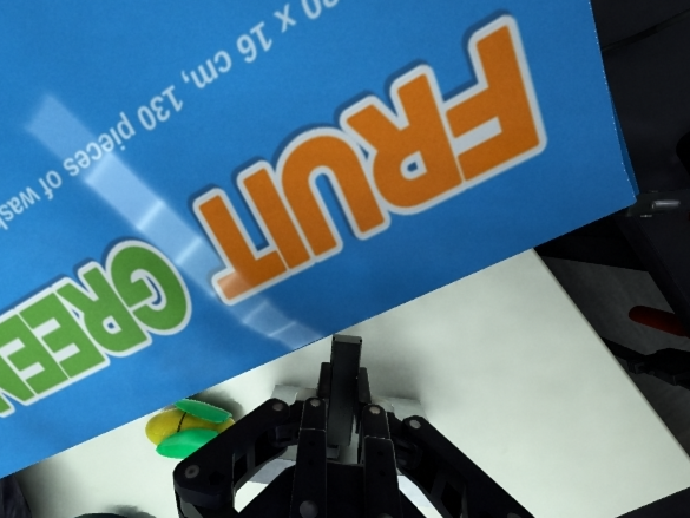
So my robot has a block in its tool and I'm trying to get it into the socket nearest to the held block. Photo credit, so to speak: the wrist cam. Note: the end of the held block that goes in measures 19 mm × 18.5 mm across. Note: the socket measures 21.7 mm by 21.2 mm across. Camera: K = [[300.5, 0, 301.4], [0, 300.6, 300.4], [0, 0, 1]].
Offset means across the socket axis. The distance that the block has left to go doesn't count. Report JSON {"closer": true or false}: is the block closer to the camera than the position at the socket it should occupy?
{"closer": false}

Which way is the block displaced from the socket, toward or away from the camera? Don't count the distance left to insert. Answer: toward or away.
away

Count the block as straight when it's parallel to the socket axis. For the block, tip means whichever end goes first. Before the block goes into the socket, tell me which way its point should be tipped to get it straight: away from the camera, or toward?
Away

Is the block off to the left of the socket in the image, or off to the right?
It's off to the right.

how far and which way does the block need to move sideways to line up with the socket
8.4 mm left

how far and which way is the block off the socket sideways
8.4 mm right
